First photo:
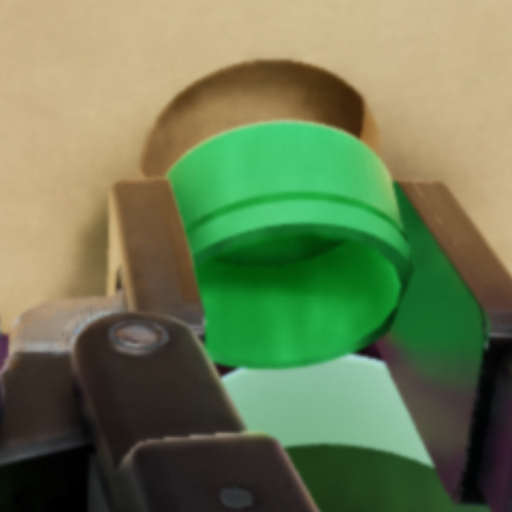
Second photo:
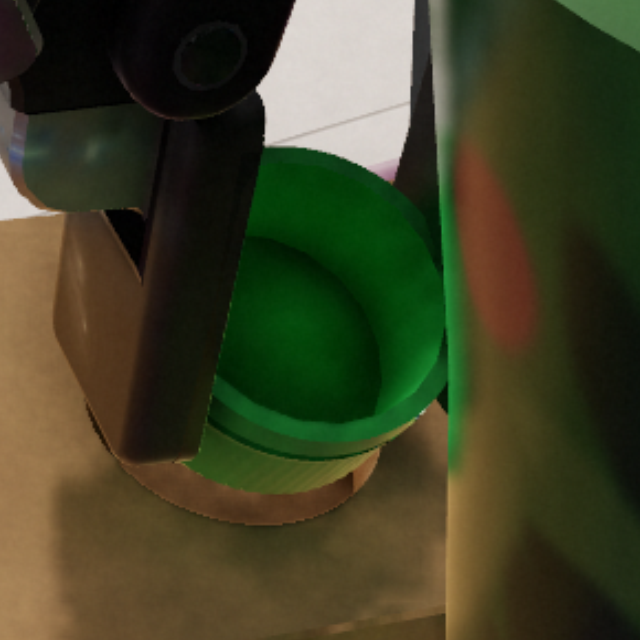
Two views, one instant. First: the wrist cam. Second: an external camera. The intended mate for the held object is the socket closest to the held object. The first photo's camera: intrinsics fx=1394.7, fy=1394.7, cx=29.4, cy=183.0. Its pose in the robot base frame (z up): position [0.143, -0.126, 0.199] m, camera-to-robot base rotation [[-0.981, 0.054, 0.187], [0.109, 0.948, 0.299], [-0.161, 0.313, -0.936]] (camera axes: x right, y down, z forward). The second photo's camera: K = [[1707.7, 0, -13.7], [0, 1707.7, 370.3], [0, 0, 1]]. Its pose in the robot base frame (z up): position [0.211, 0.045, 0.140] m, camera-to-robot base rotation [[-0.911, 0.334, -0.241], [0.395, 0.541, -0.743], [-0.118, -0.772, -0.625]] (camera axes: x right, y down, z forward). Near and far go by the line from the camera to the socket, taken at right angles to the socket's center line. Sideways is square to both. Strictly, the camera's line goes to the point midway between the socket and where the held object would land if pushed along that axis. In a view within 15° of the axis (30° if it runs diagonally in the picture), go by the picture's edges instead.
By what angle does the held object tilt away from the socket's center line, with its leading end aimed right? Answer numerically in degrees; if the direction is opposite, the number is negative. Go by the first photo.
6
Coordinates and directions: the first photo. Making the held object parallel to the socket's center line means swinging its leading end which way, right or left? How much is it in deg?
left, 6°
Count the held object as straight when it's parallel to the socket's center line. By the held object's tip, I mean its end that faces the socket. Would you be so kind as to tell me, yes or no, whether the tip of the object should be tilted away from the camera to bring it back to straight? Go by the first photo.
Yes
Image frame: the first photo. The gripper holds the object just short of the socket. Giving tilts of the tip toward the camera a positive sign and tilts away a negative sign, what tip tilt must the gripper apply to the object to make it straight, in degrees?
-16°
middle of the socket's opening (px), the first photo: (260, 166)
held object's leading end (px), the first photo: (269, 192)
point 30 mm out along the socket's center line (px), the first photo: (304, 314)
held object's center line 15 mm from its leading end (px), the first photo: (284, 291)
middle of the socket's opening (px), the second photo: (233, 399)
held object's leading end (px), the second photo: (249, 361)
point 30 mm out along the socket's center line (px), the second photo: (315, 184)
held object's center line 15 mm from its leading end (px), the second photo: (304, 296)
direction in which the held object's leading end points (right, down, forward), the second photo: [-0.19, 0.39, 0.90]
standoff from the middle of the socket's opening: 5.9 mm
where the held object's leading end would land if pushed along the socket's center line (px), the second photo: (235, 398)
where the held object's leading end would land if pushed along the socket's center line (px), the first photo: (261, 166)
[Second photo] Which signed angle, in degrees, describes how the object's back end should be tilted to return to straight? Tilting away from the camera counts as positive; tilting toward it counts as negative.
+14°
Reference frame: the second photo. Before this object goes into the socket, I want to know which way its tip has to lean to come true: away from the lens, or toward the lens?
Toward the lens
